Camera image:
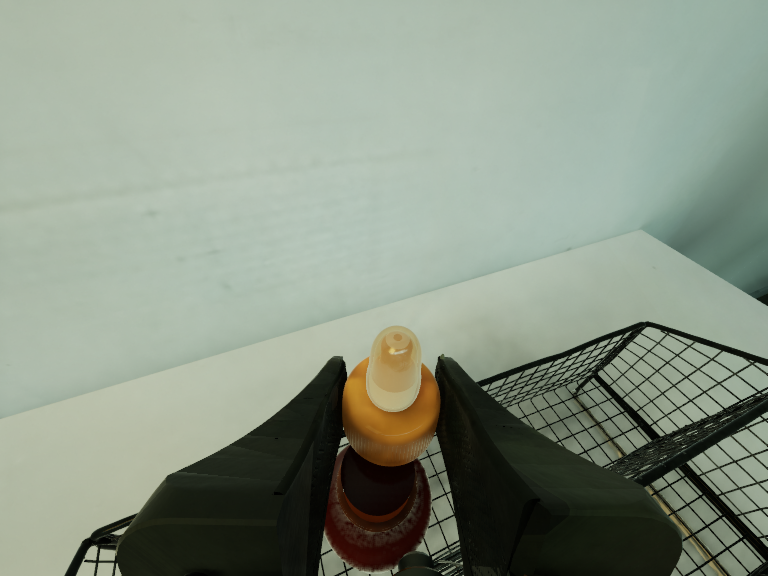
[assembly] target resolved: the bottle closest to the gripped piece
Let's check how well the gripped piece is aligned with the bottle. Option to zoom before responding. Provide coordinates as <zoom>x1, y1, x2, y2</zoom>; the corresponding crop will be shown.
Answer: <zoom>280, 310, 540, 570</zoom>
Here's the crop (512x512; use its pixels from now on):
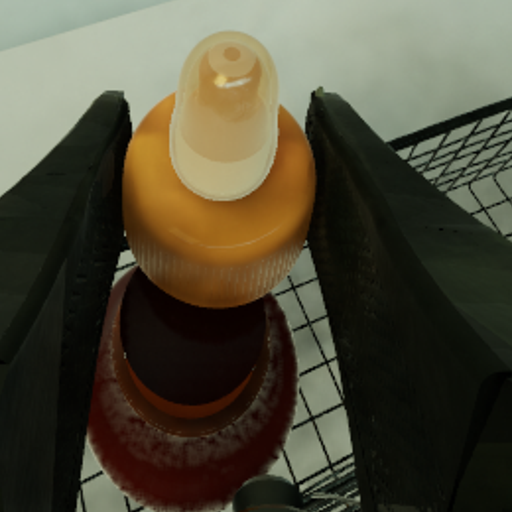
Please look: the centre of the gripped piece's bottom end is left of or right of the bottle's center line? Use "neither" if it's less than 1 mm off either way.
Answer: Right
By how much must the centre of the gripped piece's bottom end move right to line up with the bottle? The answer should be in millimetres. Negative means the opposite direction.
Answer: -3
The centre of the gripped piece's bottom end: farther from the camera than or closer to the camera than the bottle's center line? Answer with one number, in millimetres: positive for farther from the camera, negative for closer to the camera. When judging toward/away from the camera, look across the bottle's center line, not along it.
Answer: 16
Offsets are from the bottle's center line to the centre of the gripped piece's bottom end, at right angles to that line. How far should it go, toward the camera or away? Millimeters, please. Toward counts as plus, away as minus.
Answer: +16 mm
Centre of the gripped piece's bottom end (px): [215, 206]
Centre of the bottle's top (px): [192, 314]
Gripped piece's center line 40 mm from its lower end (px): [224, 81]
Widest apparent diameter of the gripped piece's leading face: 187 px
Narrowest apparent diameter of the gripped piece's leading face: 182 px
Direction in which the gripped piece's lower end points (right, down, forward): [-0.02, 0.70, 0.71]
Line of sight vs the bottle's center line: 13°
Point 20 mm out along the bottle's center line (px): [193, 278]
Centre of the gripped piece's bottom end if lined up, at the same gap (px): [192, 304]
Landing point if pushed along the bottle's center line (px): [214, 220]
